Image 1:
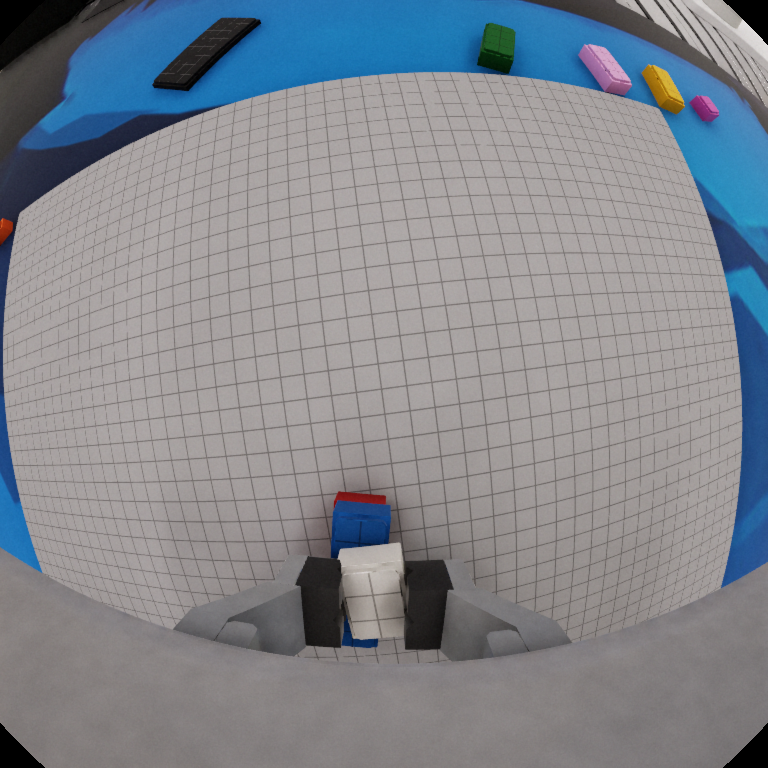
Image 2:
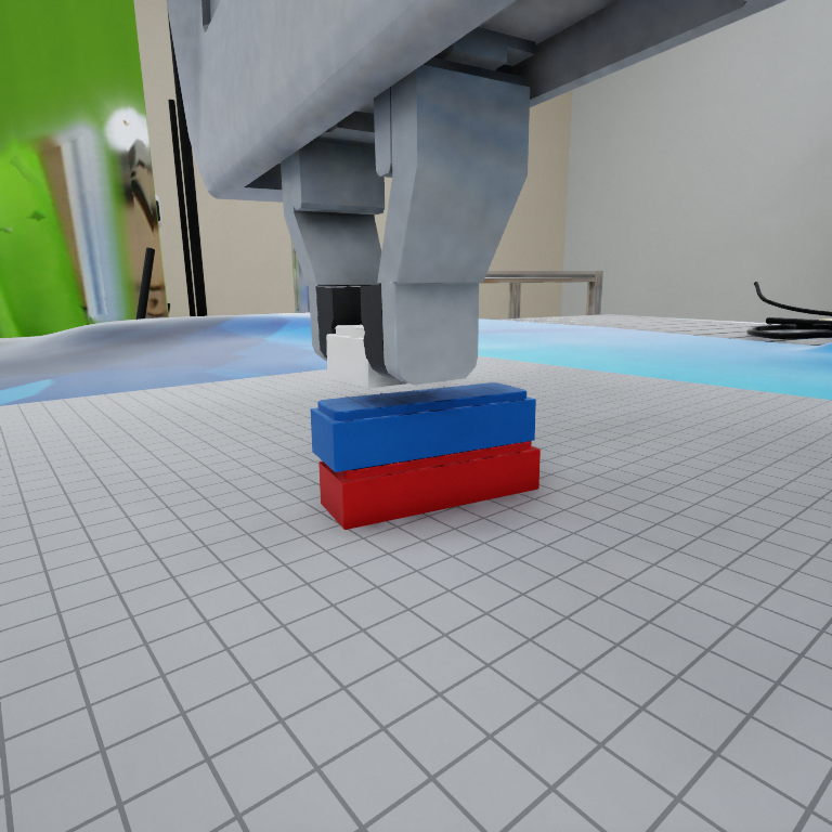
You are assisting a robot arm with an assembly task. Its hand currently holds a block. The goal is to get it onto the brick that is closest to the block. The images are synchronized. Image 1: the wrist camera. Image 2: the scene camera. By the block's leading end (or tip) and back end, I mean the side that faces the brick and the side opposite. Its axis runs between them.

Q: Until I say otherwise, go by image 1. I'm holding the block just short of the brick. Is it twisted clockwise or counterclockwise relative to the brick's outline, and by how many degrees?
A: Counterclockwise, 13 degrees.
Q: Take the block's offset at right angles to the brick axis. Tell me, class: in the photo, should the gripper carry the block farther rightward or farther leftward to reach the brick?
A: It should carry it farther leftward.
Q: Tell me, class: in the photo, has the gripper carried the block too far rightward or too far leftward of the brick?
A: It has carried it too far rightward.
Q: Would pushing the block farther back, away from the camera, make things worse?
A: No
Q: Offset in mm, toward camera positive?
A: 6 mm
